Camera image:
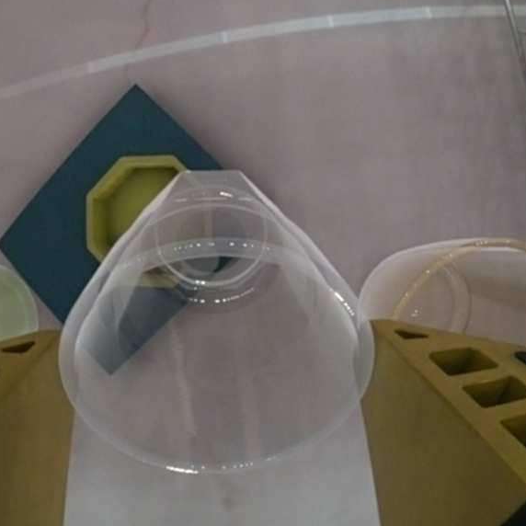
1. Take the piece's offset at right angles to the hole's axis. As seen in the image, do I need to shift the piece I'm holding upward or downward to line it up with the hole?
upward

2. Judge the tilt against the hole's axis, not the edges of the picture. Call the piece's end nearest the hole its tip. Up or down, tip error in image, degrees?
Up 22°

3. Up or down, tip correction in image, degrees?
Down 22°

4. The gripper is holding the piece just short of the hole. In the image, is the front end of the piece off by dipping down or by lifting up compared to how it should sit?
up

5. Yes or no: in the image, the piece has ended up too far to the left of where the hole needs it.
No

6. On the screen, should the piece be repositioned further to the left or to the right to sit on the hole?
It should be repositioned further to the left.

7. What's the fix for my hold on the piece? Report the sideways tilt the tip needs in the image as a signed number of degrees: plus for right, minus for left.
8°

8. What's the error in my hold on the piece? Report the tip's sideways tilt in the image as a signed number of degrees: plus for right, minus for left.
-8°
